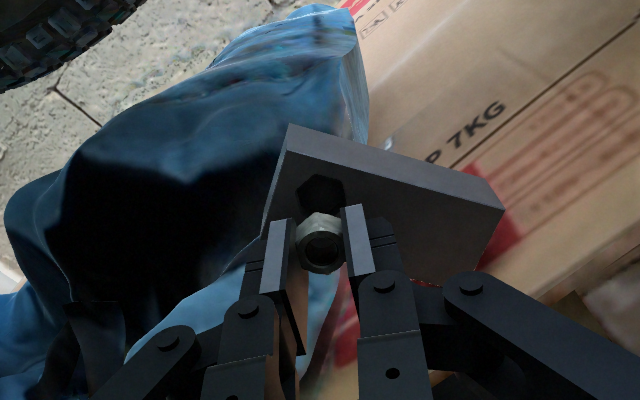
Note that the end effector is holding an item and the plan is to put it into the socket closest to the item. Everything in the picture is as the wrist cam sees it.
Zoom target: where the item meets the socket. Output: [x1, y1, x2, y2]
[260, 140, 410, 290]
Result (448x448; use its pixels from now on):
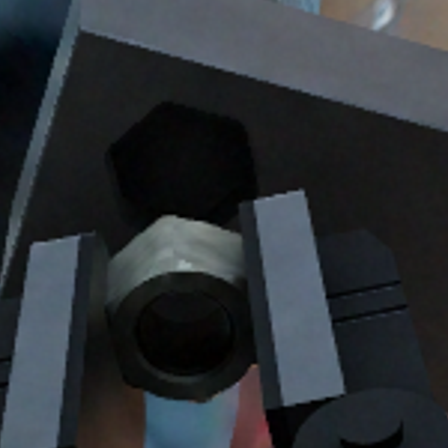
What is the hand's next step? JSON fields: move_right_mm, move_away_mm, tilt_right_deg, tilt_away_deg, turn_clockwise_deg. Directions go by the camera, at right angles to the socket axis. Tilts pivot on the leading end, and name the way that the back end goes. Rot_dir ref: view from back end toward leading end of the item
{"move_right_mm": 0.2, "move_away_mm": 1.9, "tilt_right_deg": 0, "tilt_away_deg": 3, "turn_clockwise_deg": 0}
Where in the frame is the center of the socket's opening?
(181, 174)
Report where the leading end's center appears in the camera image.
(184, 283)
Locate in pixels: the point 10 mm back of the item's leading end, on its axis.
(185, 331)
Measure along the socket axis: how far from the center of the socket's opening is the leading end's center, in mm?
28.5 mm
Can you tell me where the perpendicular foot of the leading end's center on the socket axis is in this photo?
(186, 298)
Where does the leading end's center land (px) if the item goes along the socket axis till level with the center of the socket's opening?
(179, 160)
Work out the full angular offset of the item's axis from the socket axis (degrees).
3
